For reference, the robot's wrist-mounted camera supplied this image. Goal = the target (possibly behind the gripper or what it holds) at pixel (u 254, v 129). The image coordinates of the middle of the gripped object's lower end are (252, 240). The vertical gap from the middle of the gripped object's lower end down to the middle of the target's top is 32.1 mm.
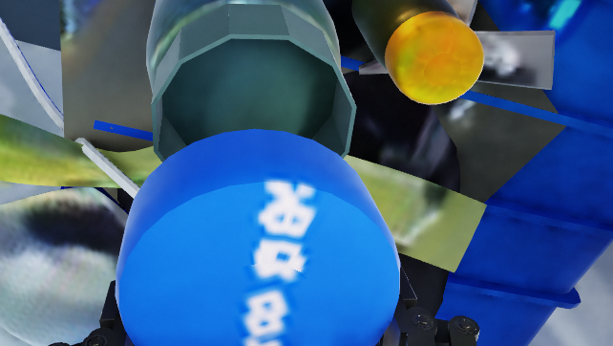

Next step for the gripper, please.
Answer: Tilt the gripped object's tail end 7° to the far side, pivoting on its leading end. Move the gripped object 4 mm right and 18 mm to the near side. Then push it straight on.

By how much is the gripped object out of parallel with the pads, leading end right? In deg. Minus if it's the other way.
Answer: -1
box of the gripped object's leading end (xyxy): [126, 129, 375, 332]
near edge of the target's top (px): (243, 32)
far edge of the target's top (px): (262, 208)
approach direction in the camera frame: [-0.07, -0.56, 0.83]
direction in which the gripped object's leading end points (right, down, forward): [-0.06, -0.45, 0.89]
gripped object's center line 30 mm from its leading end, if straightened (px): (260, 322)
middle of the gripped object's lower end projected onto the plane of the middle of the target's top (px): (246, 175)
